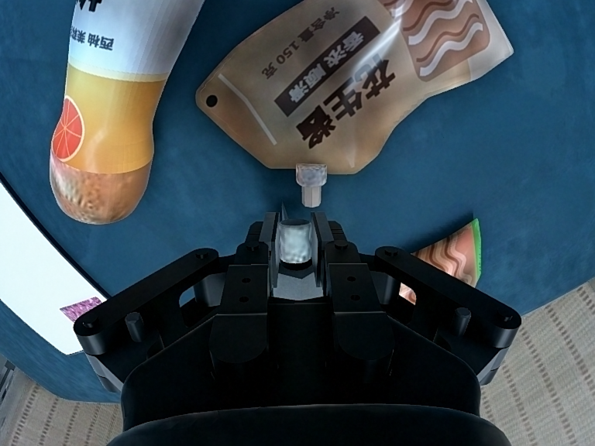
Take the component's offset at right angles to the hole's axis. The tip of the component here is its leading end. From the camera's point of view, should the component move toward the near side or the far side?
Toward the far side.
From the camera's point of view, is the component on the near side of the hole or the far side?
The near side.
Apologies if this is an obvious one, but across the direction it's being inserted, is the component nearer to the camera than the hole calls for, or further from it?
nearer
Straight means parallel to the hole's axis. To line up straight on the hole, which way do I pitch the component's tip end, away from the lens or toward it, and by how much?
Away from the lens, 20.6°
